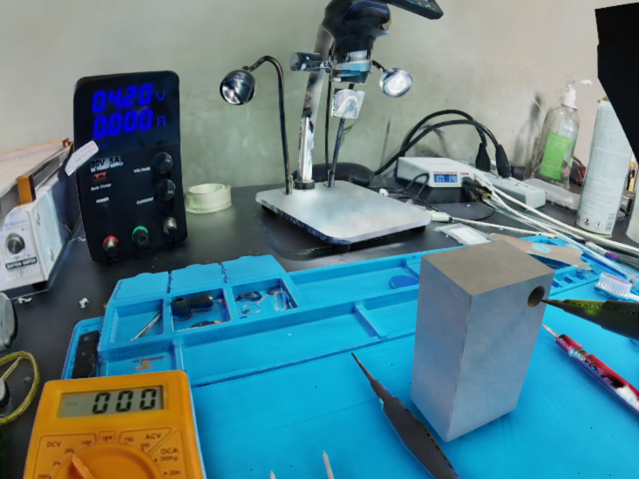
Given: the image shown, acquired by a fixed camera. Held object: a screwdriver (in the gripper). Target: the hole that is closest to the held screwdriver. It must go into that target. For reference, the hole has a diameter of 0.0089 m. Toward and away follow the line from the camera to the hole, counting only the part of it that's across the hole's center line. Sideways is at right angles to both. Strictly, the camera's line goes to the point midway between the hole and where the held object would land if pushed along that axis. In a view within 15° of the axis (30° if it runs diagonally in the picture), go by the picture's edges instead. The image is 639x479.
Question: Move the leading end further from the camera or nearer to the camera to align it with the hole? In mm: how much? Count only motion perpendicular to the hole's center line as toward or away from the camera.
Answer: 0.5 mm further
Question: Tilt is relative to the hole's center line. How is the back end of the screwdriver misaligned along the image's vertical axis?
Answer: Tilted up
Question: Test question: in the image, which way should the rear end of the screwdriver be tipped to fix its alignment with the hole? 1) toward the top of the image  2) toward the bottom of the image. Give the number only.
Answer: 2
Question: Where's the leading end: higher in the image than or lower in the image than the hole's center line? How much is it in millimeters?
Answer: 0.2 mm higher
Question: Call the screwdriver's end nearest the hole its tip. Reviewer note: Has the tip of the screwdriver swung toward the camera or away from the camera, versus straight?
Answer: The tip has swung 11° away from the camera.
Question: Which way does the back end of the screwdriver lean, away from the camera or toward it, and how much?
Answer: Toward the camera, 11 degrees.
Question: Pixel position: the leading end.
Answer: (541, 300)
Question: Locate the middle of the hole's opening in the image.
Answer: (536, 296)
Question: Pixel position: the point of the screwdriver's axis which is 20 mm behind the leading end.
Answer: (587, 310)
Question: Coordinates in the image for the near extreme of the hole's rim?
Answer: (530, 292)
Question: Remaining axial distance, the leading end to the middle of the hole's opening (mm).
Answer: 3.1 mm
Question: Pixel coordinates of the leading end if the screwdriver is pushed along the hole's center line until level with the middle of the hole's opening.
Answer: (535, 295)
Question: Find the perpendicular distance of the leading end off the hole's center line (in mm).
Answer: 0.5
